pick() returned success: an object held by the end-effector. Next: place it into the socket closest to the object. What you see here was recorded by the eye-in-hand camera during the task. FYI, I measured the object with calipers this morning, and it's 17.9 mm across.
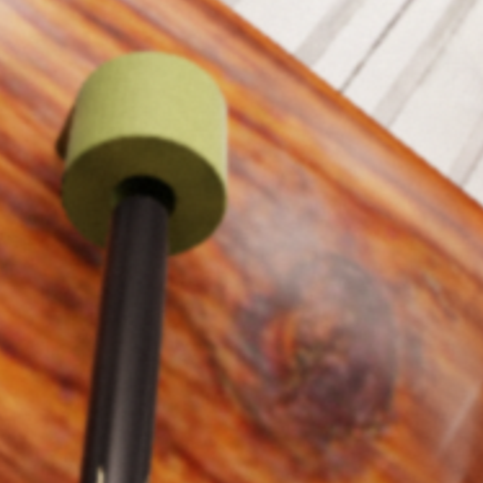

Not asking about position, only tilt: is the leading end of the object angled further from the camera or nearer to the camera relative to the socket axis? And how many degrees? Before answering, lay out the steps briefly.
Leading end at (140, 212)
50 mm back along its center line: (128, 339)
If it were straight, that would be at (128, 341)
The difference has a component of 2.4 px nearer to the camera
At about 2.55 px/mm, that's 2.4 / 2.55 = 0.9 mm
Its rear end leans asin(0.9 / 50) = 1° that way, so its leading end points further from the camera
So: further, 1 degree
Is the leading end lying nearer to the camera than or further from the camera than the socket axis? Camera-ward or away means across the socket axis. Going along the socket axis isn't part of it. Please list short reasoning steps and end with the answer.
Leading end at (140, 212), socket at (143, 200)
Gap along the axis ≈ 8.9 mm
Pushed straight in, it lands at (141, 192)
Its miss has a component of 7.3 px nearer to the camera
Scale that way ≈ 2.53 px/mm
Offset = 7.3 / 2.53 = 2.9 mm
So: nearer
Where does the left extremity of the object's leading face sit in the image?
(114, 210)
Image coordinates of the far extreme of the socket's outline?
(141, 224)
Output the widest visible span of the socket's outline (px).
67 px
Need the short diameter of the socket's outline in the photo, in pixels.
50 px
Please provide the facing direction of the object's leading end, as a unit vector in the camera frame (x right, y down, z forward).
[0.09, -0.81, 0.58]
